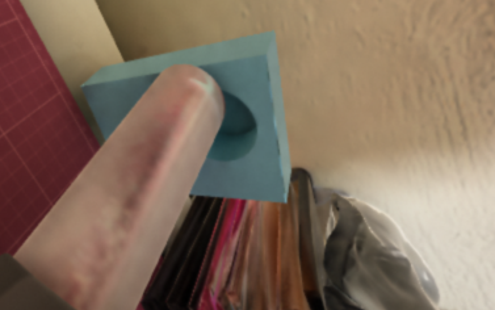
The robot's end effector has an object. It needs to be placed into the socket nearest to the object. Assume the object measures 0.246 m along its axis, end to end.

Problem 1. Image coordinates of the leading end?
(188, 101)
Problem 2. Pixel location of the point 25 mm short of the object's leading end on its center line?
(172, 128)
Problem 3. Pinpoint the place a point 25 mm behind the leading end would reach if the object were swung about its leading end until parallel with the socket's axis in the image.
(172, 128)
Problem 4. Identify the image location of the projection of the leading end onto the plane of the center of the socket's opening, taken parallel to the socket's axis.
(189, 99)
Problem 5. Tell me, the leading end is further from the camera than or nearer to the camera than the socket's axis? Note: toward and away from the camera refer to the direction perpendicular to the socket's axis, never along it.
nearer
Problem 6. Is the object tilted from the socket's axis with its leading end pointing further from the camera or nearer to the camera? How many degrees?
1° nearer
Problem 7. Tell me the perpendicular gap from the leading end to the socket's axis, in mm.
21
